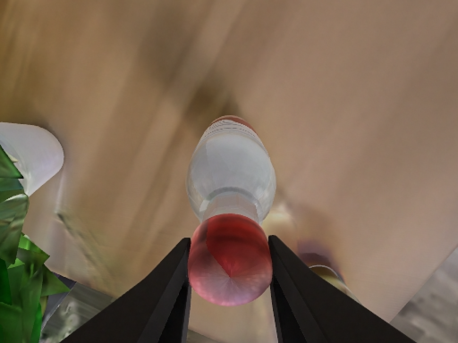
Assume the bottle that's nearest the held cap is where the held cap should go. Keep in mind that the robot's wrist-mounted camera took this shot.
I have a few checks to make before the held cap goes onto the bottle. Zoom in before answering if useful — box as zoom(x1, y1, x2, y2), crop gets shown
zoom(180, 170, 310, 300)
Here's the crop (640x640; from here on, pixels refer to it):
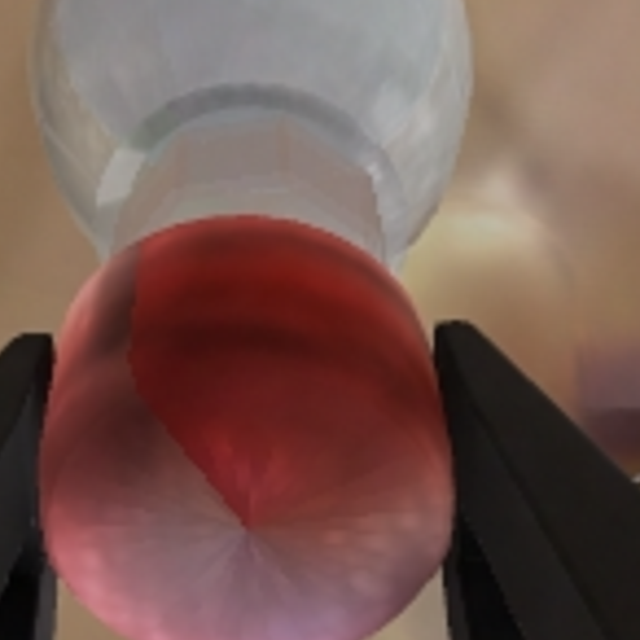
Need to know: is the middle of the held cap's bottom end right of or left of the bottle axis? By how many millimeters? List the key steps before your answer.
Leading end at (244, 375), bottle at (251, 305)
Gap along the axis ≈ 9.1 mm
Pushed straight on, it lands at (244, 320)
Its miss has a component of 7.8 px left
Scale that way ≈ 10.94 px/mm
Offset = 7.8 / 10.94 = 0.7 mm
=> left, 0.7 mm
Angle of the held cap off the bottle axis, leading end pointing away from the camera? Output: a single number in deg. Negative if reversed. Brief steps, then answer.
Leading end at (244, 375)
10 mm back along its center line: (247, 459)
If it were straight, that would be at (245, 445)
The difference has a component of 14.7 px away from the camera
At about 10.99 px/mm, that's 14.7 / 10.99 = 1.3 mm
Its rear end leans asin(1.3 / 10) = 7° that way, so its leading end points toward the camera
=> -7
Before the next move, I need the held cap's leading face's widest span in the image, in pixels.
376 px
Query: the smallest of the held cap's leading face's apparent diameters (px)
302 px
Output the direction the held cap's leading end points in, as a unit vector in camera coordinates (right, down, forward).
[-0.02, -0.42, 0.91]
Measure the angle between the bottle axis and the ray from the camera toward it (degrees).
29°
